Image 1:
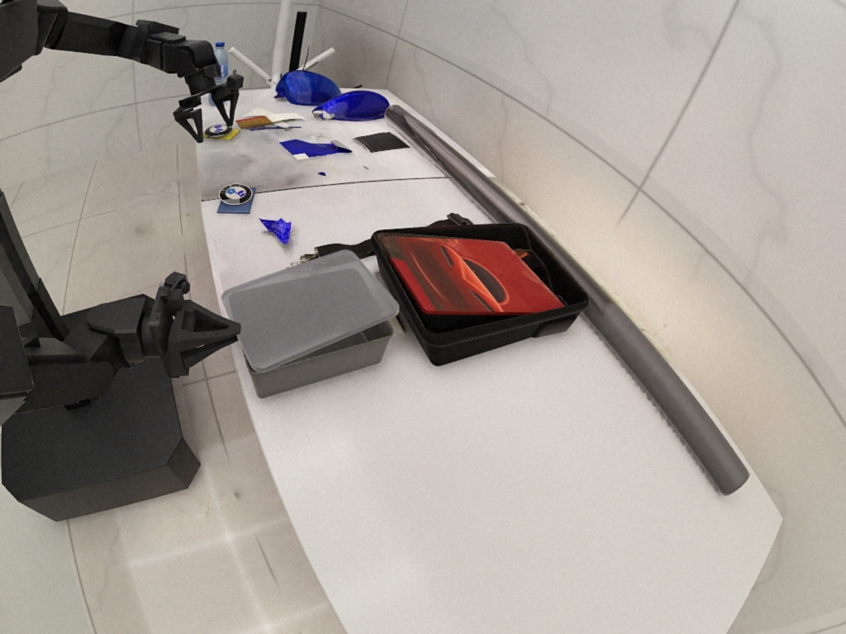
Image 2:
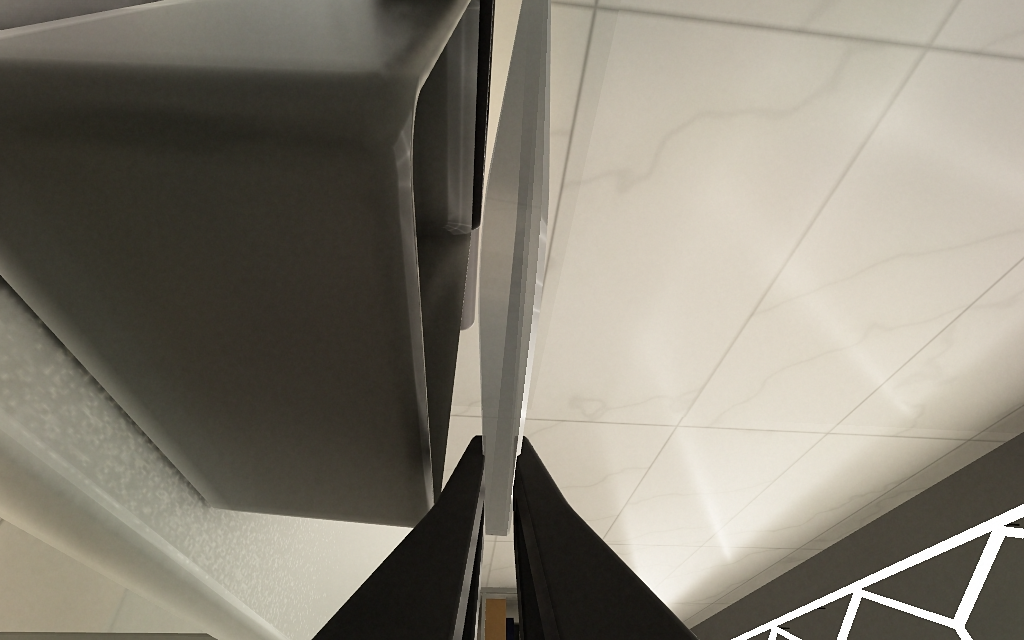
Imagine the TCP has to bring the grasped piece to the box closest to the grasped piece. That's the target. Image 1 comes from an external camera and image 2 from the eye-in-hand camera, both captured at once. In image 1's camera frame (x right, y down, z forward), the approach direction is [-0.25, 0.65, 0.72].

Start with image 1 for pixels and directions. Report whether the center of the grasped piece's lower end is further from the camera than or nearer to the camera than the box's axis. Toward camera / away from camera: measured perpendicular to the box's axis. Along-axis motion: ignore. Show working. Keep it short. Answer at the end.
Image 1: leading end at [308, 304], box at [308, 314]
Image 2: leading end at [510, 223], box at [461, 215]
Let g be the gap along the axis, d the offset away from image 1's camera, and s the offset to the right in image 1
s ≈ -1.7 mm
In image 1 it looks 12.1 mm out along the axis: 0.66 g + 0.75 d = 12.1
In image 2 it looks 19.9 mm out along the axis: 1.0 g - 0.01 d + 0.06 s = 19.9
Solving: g = 20.0 mm, d = -1.5 mm
Answer: Nearer

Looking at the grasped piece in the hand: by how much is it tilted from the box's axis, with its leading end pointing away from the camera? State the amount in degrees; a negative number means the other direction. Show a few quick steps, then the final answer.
If it were straight, the grasped piece would be seen about 43° from end-on
It's seen about 44° from end-on
Its rear end leans 44 - 43 = 1° further from the camera, so its leading end points nearer to the camera
Answer: -1

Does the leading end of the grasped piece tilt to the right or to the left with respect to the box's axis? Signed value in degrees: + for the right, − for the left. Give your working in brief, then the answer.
Leading end at [308, 304]
10 mm back along its center line: [307, 299]
If it were straight, that would be at [308, 299]
The difference has a component of 0.6 px to the left
At about 0.77 px/mm, that's 0.6 / 0.77 = 0.8 mm
Its rear end leans asin(0.8 / 10) = 5° that way, so its leading end points to the right
Answer: 5

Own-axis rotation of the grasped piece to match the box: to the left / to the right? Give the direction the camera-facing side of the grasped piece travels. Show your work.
Across its leading end, its midline runs from [235, 332] to [374, 280]
Matched to the box, that would run from [233, 326] to [378, 285]
So it's rolled about 7° to the right
Answer: Left
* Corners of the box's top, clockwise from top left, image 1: [226, 293], [356, 266], [397, 335], [250, 376]
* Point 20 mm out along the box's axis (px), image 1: [309, 303]
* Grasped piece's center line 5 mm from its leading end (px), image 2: [523, 224]
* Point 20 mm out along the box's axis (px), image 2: [510, 219]
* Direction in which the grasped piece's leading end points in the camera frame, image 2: [-1.00, -0.07, 0.01]
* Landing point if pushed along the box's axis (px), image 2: [461, 219]
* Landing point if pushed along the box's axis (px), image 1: [307, 314]
